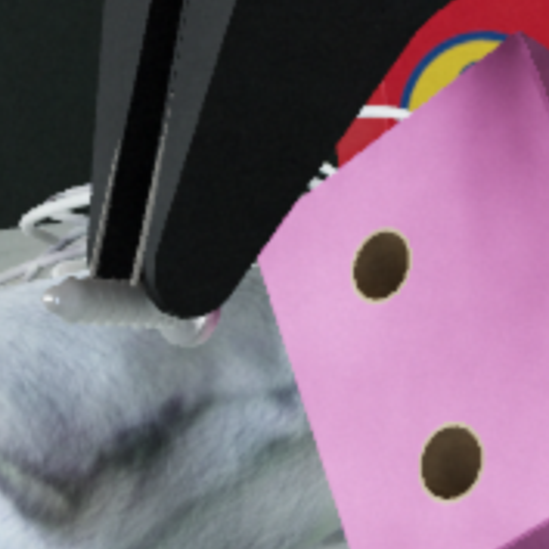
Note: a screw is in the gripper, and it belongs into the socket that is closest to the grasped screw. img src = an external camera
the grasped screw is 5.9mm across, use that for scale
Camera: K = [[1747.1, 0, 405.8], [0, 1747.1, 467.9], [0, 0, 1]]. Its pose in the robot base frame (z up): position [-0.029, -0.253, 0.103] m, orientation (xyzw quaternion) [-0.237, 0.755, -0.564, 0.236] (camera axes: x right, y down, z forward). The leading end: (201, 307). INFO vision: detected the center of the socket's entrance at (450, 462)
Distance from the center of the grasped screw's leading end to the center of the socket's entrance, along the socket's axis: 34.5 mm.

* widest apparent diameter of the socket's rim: 75 px
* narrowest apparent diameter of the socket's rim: 59 px
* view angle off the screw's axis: 45°
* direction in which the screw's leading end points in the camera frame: [0.62, -0.03, 0.78]
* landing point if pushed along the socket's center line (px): (463, 396)
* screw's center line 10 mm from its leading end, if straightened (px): (104, 274)

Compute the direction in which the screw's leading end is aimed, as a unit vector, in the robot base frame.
[0.00, -0.98, -0.22]

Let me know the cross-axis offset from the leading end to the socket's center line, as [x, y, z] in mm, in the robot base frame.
[0.1, 2.5, -5.7]

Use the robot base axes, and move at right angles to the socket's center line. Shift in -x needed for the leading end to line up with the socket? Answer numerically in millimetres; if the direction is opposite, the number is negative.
-0.1

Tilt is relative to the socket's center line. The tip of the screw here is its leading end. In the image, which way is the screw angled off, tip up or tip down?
Tip up

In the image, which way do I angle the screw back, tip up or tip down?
Tip down
